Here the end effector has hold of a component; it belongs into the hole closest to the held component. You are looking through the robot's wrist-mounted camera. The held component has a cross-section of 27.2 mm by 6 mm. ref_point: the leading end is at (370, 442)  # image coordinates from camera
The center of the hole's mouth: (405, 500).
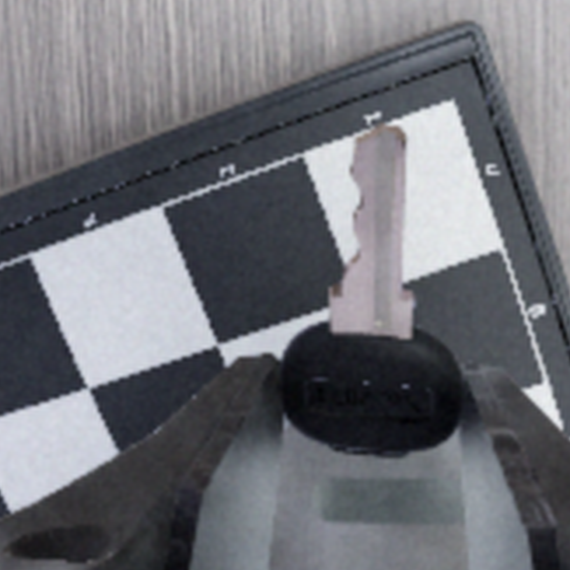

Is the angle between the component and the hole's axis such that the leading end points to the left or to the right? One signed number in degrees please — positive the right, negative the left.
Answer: -1
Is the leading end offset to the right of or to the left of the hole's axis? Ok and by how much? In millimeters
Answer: 6 mm left
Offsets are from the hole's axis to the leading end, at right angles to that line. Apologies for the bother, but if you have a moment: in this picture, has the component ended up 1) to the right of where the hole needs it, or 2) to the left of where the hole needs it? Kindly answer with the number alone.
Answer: 2
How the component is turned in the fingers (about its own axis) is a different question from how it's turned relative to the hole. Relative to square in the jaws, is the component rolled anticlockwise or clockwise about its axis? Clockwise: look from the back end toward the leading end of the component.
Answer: clockwise
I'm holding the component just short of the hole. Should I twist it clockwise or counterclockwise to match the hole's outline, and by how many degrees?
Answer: Counterclockwise, 5 degrees.
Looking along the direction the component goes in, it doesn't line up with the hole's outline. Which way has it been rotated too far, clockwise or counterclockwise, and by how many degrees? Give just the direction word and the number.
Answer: clockwise 5
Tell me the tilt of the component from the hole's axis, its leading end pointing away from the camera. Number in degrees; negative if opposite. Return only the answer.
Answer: 9
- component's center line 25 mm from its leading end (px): (371, 346)
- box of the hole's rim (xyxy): [312, 477, 497, 523]
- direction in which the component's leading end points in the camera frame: [-0.01, 0.71, 0.70]
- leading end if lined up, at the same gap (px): (407, 444)
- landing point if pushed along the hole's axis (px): (370, 498)
